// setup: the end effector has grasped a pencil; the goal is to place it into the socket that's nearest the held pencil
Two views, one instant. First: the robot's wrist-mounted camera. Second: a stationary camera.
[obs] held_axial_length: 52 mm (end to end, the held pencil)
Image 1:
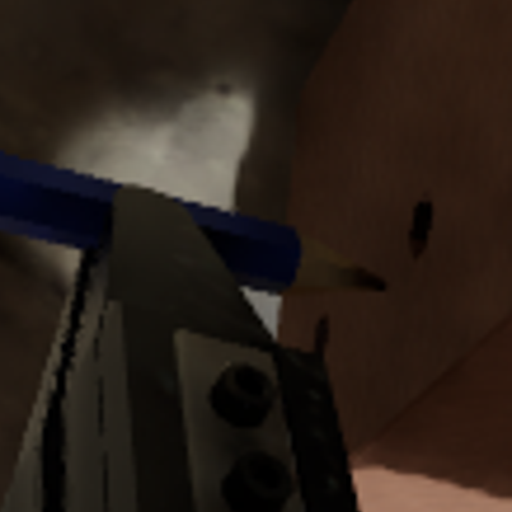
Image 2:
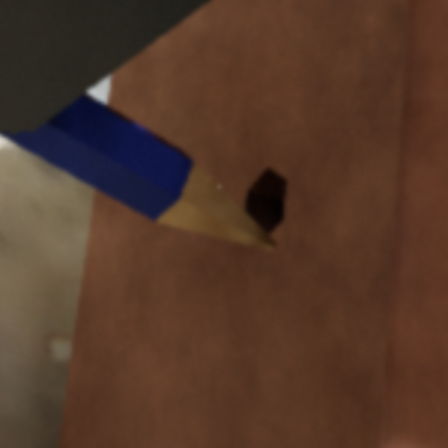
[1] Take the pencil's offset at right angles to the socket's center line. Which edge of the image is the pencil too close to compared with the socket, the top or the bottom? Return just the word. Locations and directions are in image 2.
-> bottom

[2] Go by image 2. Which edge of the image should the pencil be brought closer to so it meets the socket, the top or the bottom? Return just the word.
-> top

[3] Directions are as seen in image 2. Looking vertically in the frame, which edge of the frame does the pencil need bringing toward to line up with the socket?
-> The top edge

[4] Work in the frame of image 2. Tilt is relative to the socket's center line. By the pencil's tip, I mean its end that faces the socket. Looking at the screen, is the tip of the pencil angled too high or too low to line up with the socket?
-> Too low

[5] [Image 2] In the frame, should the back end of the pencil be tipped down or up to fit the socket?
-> down

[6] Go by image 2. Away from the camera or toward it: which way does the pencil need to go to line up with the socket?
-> away

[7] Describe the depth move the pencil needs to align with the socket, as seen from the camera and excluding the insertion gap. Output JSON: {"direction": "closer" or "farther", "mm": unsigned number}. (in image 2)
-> {"direction": "farther", "mm": 7}

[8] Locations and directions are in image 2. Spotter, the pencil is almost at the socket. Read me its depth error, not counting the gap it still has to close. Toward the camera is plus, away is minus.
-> +7 mm
